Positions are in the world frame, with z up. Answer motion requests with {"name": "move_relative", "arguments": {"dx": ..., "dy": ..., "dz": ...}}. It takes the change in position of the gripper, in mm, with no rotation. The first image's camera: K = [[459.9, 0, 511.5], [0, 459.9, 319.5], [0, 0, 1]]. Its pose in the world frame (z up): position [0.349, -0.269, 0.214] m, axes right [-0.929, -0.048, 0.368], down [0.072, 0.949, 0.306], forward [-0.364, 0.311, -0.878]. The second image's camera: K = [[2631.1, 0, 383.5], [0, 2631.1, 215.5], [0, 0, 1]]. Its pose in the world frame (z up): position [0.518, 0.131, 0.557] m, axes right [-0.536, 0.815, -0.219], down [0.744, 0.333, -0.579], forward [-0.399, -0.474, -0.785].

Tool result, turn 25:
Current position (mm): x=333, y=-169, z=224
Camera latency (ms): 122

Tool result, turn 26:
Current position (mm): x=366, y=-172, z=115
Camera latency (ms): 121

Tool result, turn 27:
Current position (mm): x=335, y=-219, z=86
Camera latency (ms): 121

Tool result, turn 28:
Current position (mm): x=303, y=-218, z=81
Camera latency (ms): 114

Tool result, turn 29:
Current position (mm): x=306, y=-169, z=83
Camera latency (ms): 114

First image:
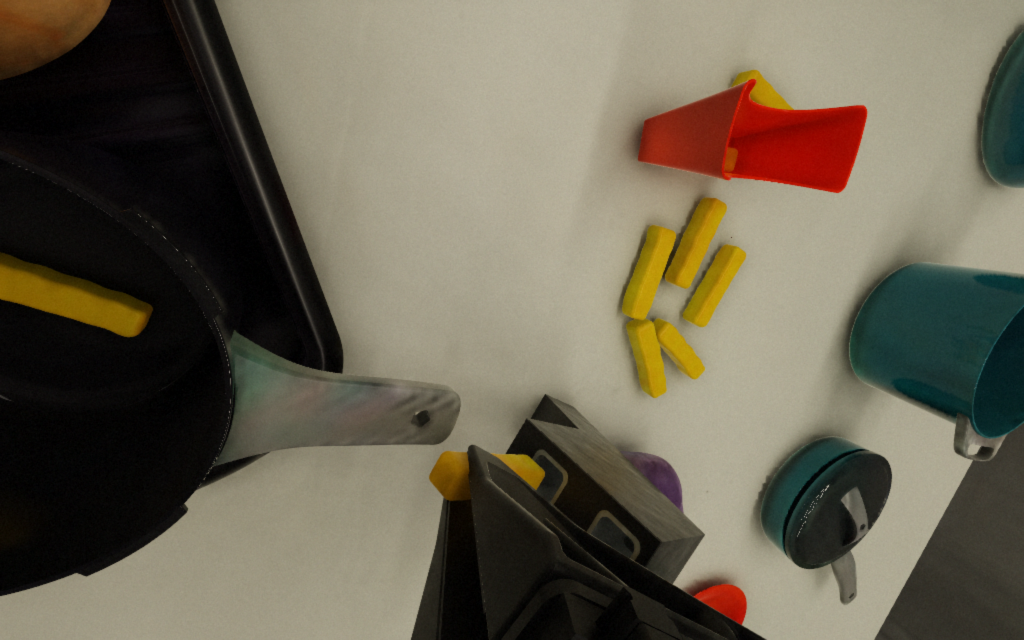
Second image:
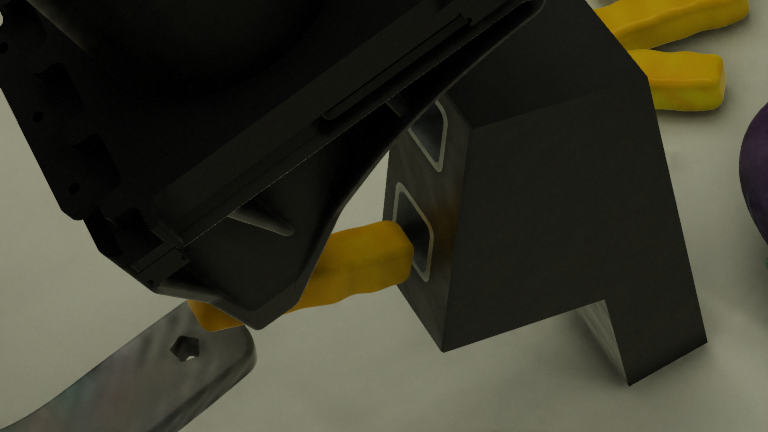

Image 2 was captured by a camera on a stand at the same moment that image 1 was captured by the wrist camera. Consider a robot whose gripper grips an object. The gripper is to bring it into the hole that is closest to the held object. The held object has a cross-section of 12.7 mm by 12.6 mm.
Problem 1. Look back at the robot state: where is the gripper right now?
x=306, y=-169, z=83

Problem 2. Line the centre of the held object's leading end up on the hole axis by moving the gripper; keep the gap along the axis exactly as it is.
{"name": "move_relative", "arguments": {"dx": -2, "dy": 0, "dz": 4}}
